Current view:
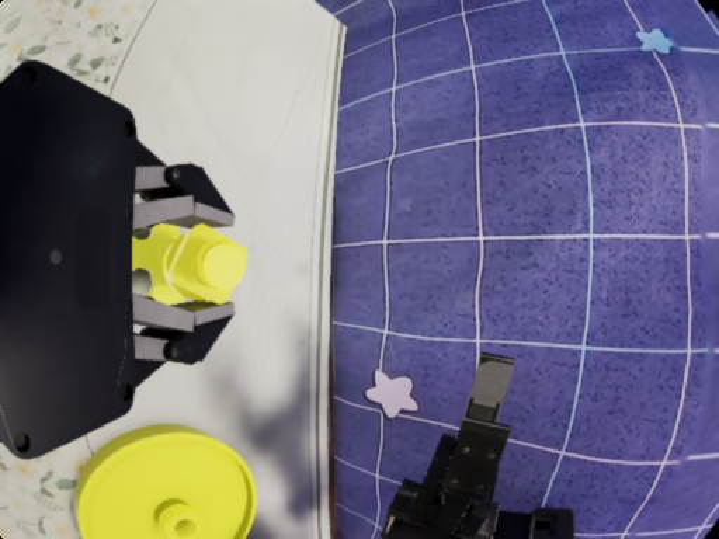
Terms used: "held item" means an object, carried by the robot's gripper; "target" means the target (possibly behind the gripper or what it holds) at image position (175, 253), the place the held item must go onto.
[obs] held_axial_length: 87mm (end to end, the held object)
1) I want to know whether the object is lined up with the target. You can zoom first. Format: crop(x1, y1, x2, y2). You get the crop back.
crop(100, 170, 270, 340)
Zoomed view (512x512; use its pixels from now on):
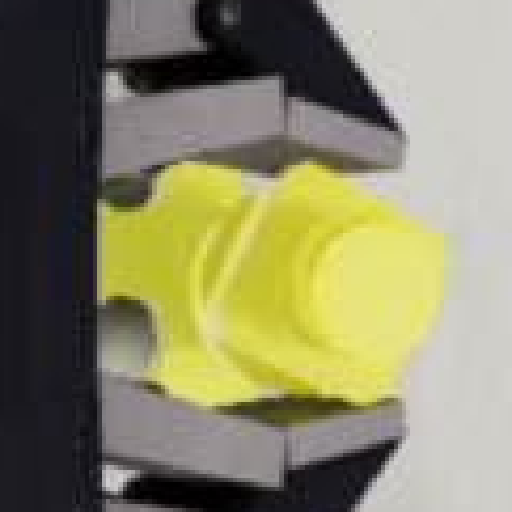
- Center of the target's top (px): (227, 250)
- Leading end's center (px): (277, 289)
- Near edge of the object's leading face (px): (190, 299)
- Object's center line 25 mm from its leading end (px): (295, 287)
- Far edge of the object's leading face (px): (361, 279)
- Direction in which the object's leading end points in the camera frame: [-0.64, 0.00, 0.77]
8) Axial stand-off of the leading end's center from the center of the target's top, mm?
Can't tell exactly from this far: probably 25 to 51 mm. A closer look would help.
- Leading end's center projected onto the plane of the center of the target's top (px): (229, 291)
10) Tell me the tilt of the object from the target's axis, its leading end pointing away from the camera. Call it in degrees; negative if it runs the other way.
15
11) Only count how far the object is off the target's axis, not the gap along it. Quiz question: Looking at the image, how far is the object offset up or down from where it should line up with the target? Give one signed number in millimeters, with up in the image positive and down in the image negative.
-10 mm
